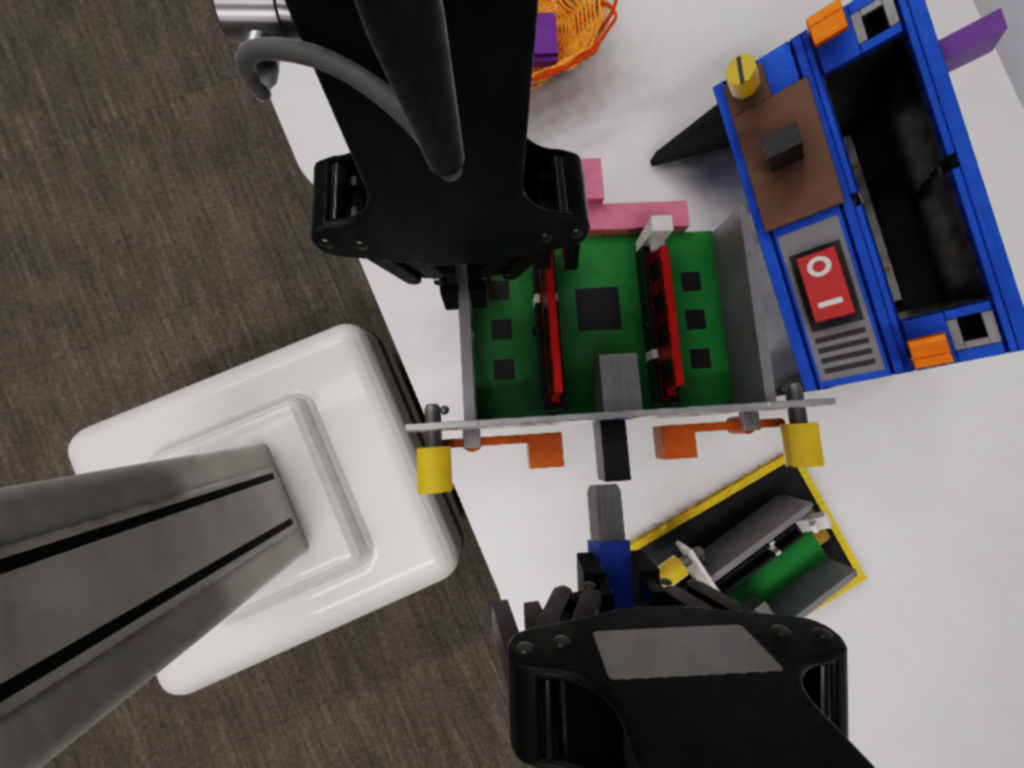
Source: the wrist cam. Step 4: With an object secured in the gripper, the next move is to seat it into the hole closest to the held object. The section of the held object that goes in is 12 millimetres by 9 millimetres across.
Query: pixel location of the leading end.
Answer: (603, 484)
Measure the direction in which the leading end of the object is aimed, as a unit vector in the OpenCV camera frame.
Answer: [-0.04, -0.97, 0.24]
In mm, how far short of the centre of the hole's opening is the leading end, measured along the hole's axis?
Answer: 28.2 mm
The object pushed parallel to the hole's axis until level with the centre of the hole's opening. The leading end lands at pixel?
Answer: (597, 420)
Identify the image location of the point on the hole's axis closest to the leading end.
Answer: (625, 483)
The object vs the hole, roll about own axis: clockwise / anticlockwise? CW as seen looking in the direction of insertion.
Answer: Clockwise
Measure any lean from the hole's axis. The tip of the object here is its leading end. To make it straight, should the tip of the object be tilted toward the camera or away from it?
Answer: The tip should be tilted 6° toward the camera.
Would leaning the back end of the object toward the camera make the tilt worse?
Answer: Yes
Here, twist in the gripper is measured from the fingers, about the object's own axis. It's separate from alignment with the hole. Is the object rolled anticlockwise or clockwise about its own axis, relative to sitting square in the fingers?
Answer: Clockwise
